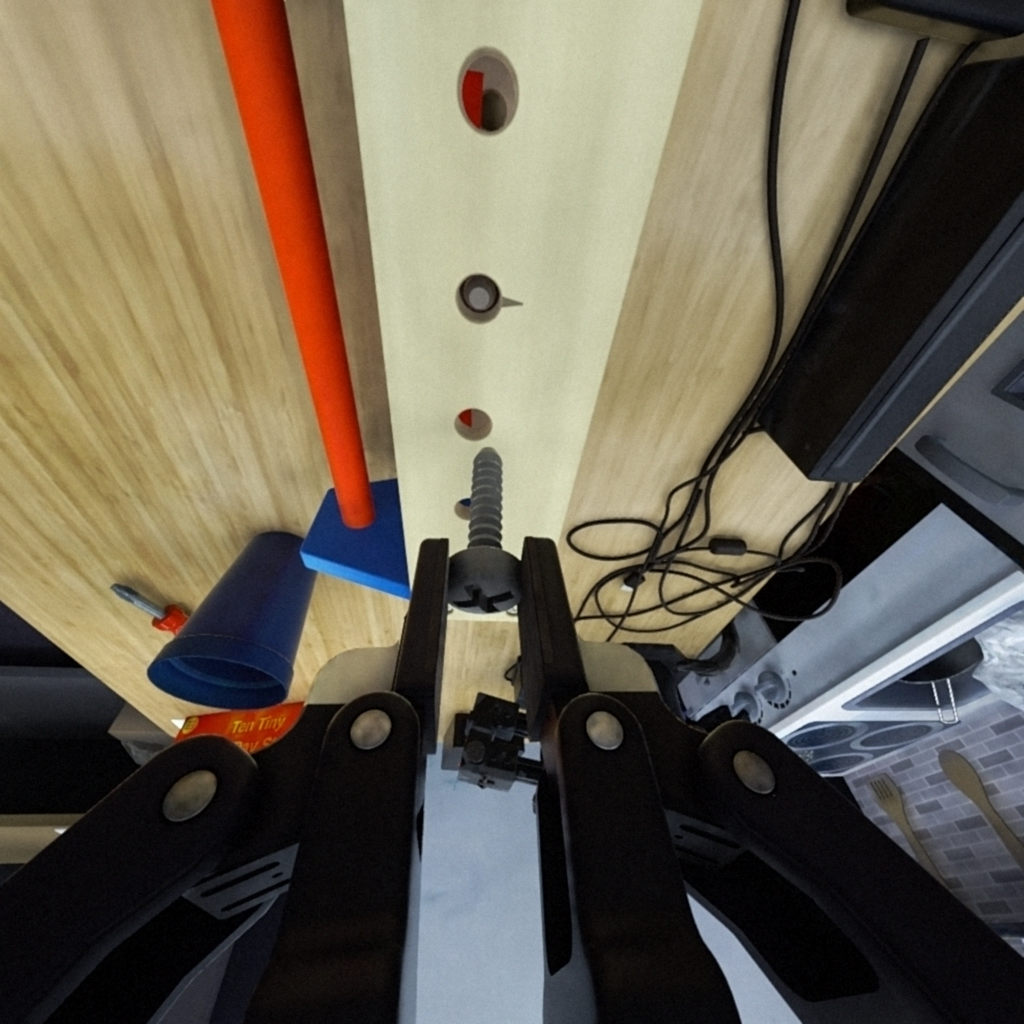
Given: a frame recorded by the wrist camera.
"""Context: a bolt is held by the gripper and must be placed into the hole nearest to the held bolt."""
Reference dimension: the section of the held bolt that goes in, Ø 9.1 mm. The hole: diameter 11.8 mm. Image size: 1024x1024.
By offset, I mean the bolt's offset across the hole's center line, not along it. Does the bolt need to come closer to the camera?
No.
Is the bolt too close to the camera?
Yes.
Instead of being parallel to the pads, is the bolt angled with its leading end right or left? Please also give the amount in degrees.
Right, 1°
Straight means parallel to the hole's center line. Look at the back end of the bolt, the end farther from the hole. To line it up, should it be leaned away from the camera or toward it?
Toward it
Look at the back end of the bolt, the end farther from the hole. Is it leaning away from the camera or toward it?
Away
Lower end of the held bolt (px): (488, 453)
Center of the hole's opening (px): (473, 425)
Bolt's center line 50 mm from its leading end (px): (482, 599)
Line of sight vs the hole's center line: 31°
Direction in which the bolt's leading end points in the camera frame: [-0.01, -0.77, 0.63]
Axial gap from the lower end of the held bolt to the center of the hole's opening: 18.7 mm
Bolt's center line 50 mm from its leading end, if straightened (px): (485, 584)
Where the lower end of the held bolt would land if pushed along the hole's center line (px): (488, 421)
